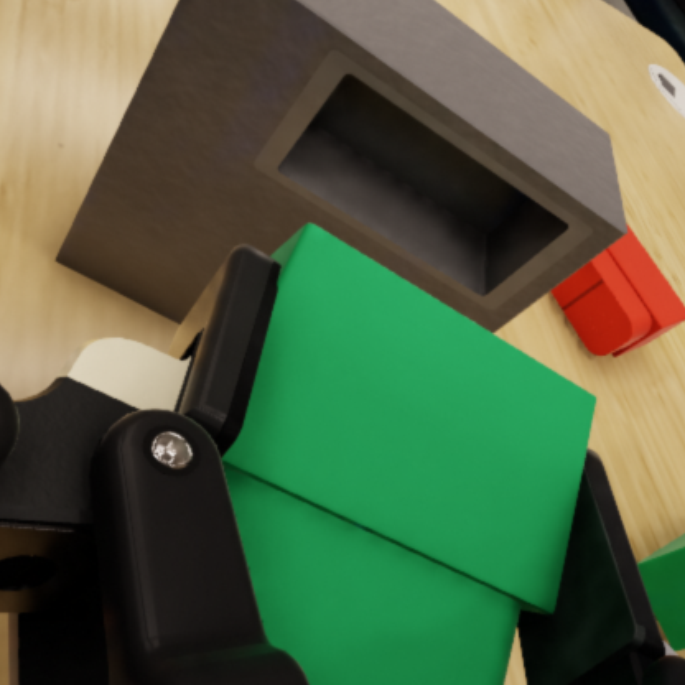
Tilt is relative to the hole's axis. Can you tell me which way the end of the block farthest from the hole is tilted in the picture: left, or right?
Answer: Left
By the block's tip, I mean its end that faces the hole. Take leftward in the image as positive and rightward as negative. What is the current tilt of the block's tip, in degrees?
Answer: -10°
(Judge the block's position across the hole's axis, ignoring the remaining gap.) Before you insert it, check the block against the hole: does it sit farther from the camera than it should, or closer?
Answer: Closer
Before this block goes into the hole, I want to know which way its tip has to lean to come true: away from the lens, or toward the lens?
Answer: Away from the lens
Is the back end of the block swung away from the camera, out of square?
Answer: Yes
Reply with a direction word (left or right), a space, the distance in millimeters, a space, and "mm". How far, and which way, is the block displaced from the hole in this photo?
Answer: right 3 mm
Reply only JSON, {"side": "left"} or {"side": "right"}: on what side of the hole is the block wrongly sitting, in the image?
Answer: {"side": "right"}
